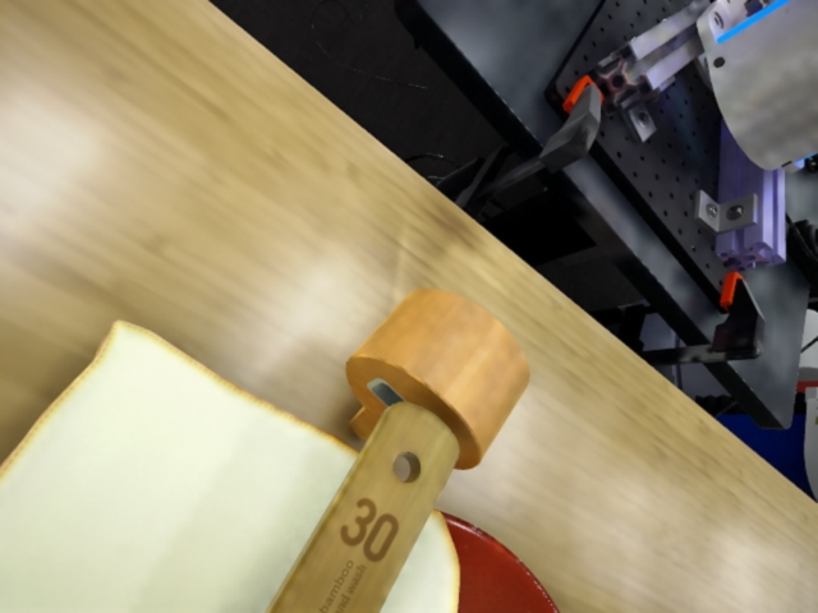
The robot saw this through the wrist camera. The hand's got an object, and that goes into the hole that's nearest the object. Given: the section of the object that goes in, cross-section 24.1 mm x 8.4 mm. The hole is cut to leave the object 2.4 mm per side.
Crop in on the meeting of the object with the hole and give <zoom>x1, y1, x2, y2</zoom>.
<zoom>160, 193, 580, 613</zoom>
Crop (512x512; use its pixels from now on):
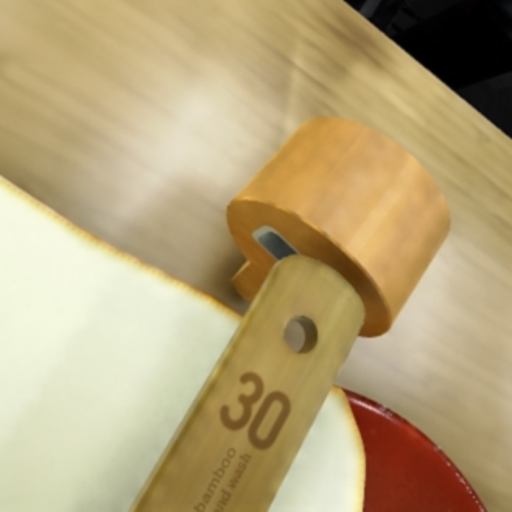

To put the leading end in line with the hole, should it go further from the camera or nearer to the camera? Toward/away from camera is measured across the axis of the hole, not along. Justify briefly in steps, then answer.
Leading end at (330, 271), hole at (302, 271)
Gap along the axis ≈ 2.5 mm
Pushed straight in, it lands at (336, 263)
Its miss has a component of 26.7 px nearer to the camera
Scale that way ≈ 1.5 px/mm
Offset = 26.7 / 1.5 = 17.8 mm
Answer: further

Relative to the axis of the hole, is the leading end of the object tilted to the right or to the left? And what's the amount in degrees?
6 degrees left

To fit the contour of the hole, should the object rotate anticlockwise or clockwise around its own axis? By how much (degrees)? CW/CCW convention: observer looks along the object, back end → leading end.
4 degrees clockwise
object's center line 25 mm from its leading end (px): (275, 367)
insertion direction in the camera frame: [0.58, -0.64, 0.51]
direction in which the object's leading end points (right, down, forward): [0.50, -0.72, 0.48]
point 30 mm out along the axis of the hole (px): (230, 365)
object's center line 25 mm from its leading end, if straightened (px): (266, 358)
